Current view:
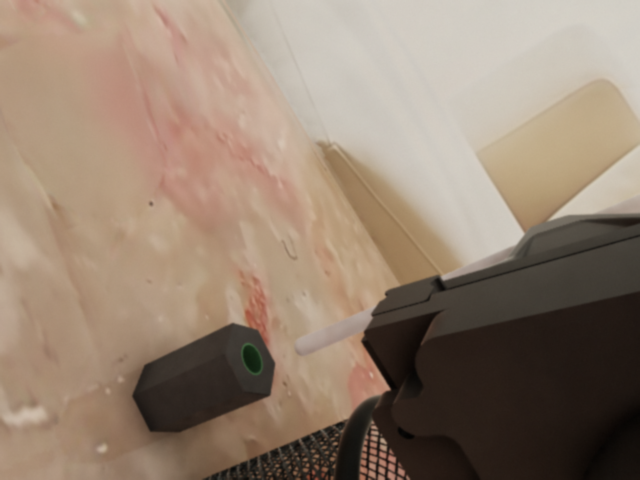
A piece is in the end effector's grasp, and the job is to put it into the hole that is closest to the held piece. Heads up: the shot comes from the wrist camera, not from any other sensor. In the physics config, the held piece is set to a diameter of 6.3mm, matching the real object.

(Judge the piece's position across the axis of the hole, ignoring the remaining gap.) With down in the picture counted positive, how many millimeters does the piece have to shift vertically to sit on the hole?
-3.1 mm
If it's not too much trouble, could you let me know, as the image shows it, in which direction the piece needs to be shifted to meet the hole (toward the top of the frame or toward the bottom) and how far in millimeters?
Toward the top of the frame, 3.1 mm
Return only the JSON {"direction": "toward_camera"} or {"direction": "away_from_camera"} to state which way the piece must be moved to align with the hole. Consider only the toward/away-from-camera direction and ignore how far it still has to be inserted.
{"direction": "away_from_camera"}
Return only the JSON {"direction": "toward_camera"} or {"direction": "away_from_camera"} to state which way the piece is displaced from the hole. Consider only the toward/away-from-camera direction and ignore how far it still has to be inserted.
{"direction": "toward_camera"}
